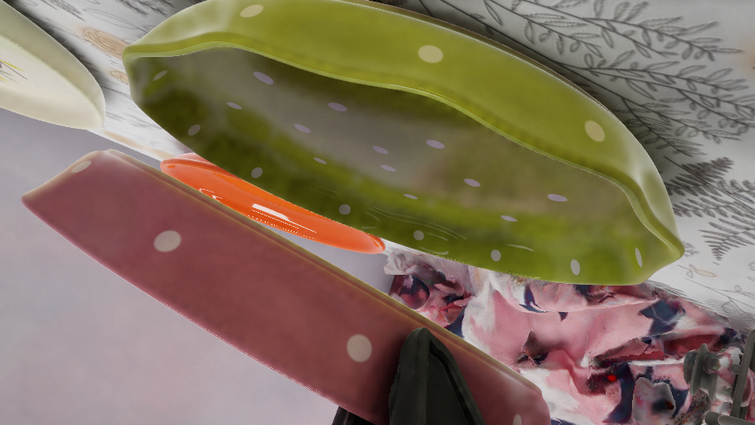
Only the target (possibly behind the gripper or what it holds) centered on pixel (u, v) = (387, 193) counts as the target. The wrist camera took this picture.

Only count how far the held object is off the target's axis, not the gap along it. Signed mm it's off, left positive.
11.2 mm
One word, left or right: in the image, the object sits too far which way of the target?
left
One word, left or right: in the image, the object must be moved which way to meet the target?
right
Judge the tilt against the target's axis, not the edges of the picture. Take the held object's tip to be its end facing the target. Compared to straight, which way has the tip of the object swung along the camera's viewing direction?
Toward the camera
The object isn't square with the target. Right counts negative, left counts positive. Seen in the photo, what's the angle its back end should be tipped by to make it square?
-9°
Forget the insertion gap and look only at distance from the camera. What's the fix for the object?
Move it toward the camera.
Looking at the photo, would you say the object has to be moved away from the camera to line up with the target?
No
